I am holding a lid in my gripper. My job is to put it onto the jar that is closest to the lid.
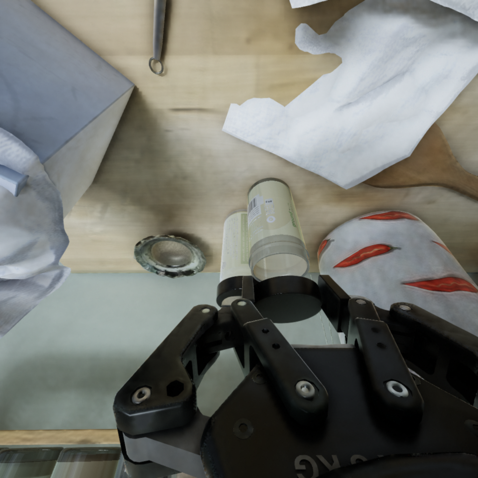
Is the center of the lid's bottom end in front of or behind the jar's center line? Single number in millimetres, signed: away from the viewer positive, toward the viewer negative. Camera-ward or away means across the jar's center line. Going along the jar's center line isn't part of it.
3.8
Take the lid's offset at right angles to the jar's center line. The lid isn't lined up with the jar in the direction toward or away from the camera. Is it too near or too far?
Too far
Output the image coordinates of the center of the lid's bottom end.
(283, 293)
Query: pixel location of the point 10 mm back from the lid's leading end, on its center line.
(285, 306)
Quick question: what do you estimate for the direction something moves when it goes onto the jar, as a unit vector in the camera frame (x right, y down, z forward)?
[0.00, -0.74, 0.67]
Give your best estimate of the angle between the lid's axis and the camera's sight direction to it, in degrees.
63 degrees
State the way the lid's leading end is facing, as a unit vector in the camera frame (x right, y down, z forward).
[-0.01, -0.75, 0.66]
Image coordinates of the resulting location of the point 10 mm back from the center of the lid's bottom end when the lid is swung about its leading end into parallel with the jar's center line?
(285, 306)
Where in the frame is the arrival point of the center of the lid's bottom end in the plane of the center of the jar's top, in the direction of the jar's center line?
(280, 273)
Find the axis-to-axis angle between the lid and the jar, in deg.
1 degree
